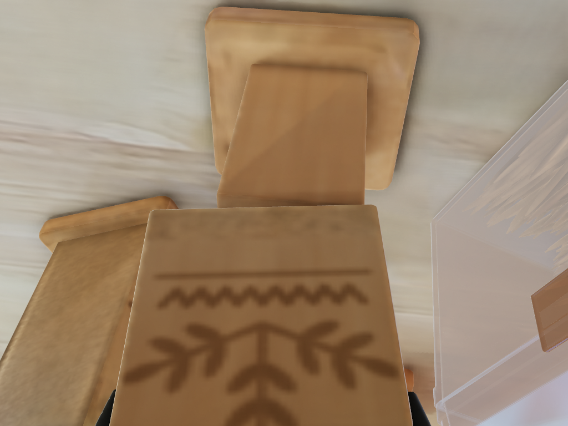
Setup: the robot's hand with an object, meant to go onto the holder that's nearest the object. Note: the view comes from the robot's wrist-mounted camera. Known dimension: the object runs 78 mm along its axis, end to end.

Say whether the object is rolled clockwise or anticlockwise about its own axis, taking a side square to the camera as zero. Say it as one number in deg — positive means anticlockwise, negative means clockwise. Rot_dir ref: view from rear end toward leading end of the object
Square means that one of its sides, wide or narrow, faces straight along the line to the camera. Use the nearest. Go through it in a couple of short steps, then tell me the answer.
Across its leading end, its midline runs from (167, 279) to (369, 273)
Square to the camera, that would run from (166, 276) to (369, 276)
So it's rolled about 3° anticlockwise
So: 3
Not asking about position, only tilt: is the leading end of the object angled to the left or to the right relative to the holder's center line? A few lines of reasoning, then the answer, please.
Leading end at (268, 276)
20 mm back along its center line: (268, 361)
If it were straight, that would be at (255, 360)
The difference has a component of 12.9 px to the right
At about 5.36 px/mm, that's 12.9 / 5.36 = 2.4 mm
Its rear end leans asin(2.4 / 20) = 7° that way, so its leading end points to the left
So: left
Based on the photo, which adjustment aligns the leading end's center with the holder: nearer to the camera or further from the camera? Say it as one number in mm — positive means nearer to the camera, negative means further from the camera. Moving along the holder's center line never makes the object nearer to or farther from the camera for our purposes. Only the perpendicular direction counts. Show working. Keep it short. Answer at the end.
Leading end at (268, 276), holder at (287, 249)
Gap along the axis ≈ 11.5 mm
Pushed straight on, it lands at (274, 236)
Its miss has a component of 11.3 px nearer to the camera
Scale that way ≈ 2.96 px/mm
Offset = 11.3 / 2.96 = 3.8 mm
So: -3.8
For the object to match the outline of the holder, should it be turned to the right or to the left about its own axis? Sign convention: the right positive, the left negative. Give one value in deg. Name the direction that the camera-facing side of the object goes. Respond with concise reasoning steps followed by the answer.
Across its leading end, its midline runs from (167, 279) to (369, 273)
Matched to the holder, that would run from (166, 276) to (369, 276)
So it's rolled about 3° to the left
So: 3
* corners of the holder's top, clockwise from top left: (214, 193), (366, 206), (351, 297), (221, 284)
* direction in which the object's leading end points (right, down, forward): [-0.01, -0.72, 0.69]
